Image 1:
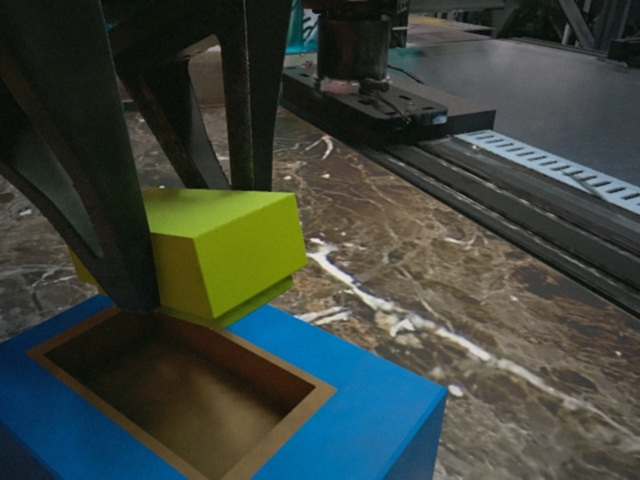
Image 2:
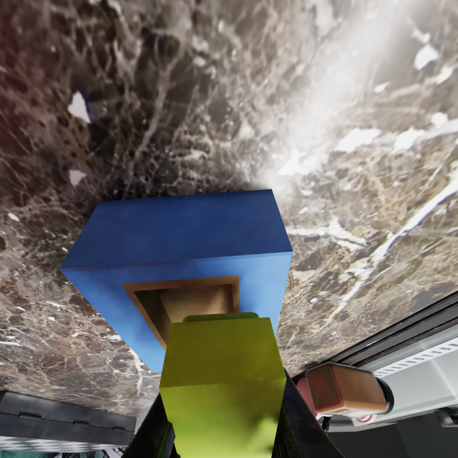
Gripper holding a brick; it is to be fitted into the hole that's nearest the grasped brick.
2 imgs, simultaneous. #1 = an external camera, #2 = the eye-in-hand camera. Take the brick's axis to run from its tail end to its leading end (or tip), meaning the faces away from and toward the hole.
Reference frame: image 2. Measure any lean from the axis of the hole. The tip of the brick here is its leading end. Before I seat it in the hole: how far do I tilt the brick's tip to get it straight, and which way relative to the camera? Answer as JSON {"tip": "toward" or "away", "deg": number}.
{"tip": "toward", "deg": 15}

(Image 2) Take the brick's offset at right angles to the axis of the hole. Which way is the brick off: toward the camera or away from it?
Toward the camera, 6 mm.

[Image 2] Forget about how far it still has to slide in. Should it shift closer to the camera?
No

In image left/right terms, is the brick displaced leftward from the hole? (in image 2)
No

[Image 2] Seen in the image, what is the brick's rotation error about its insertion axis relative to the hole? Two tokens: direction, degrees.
clockwise 3

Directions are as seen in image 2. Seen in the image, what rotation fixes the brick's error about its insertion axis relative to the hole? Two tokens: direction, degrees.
anticlockwise 3

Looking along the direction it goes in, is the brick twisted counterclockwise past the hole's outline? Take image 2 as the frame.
No.
